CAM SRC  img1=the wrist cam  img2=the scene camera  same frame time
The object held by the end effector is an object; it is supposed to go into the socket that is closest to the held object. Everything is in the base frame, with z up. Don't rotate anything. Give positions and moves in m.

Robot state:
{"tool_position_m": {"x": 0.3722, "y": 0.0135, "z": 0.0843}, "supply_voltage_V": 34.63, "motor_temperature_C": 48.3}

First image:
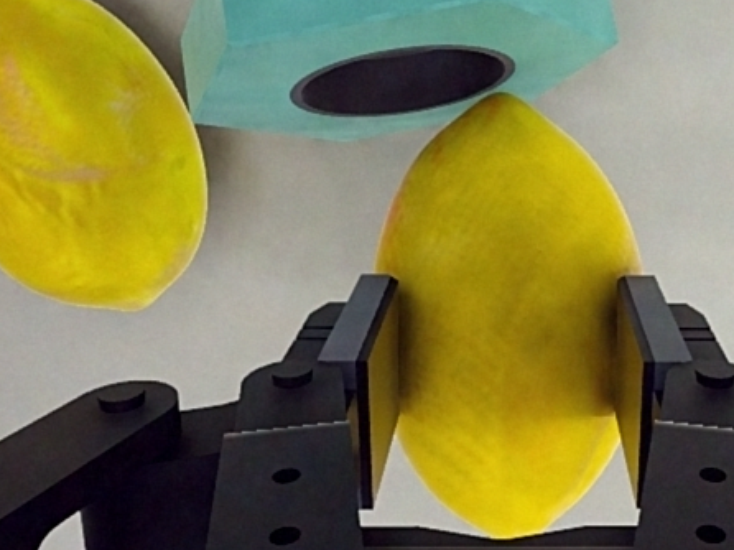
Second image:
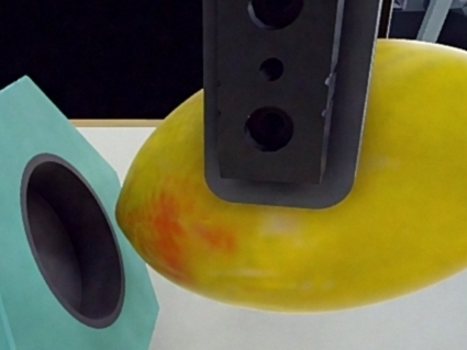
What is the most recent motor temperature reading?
48.3 C

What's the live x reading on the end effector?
0.3722

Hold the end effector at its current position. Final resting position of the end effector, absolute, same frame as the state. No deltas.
{"x": 0.3722, "y": 0.0135, "z": 0.0843}
